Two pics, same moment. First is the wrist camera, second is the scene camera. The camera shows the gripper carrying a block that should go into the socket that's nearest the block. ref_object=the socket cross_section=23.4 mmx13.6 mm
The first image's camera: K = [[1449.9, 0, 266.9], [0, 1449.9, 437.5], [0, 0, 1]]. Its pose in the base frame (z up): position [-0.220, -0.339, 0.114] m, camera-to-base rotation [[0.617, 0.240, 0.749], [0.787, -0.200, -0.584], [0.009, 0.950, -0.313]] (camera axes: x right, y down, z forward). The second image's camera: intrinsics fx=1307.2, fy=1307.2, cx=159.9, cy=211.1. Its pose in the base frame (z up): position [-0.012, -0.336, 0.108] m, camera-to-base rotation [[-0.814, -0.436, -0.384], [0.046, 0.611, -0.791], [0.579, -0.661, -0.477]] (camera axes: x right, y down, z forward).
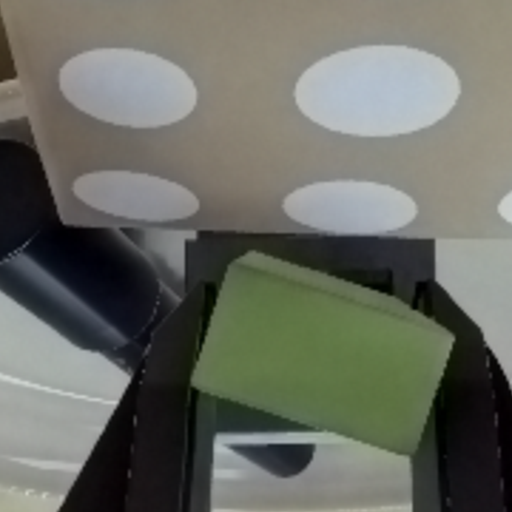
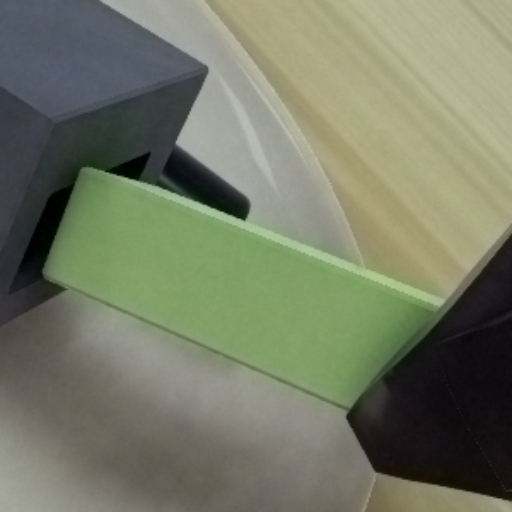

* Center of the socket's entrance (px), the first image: (313, 316)
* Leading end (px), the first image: (310, 315)
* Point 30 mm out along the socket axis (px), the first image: (315, 280)
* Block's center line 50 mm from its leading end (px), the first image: (317, 342)
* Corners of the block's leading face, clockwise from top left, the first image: (250, 249), (399, 298), (370, 381), (223, 333)
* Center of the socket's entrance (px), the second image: (82, 220)
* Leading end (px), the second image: (100, 227)
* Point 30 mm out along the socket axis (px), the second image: (302, 368)
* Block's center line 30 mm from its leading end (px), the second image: (342, 328)
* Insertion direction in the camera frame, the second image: [-0.80, -0.53, 0.28]
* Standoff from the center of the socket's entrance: 2.2 mm
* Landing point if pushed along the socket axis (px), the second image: (85, 217)
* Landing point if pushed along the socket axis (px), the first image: (310, 318)

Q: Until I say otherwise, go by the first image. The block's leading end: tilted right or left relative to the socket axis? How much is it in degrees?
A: Left, 0.6°

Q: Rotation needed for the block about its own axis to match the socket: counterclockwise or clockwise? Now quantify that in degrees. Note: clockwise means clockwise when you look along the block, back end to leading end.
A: Counterclockwise, 19.2°

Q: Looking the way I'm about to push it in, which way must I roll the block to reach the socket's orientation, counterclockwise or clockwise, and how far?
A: Counterclockwise, 19.2°.

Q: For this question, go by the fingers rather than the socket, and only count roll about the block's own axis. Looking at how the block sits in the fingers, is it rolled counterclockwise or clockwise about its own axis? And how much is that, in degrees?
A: Clockwise, 18.9°

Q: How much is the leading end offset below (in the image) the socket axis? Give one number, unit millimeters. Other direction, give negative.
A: 0.3

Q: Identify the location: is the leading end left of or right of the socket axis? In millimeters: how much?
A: Left, 0.4 mm

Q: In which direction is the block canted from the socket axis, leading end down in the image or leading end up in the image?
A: Up
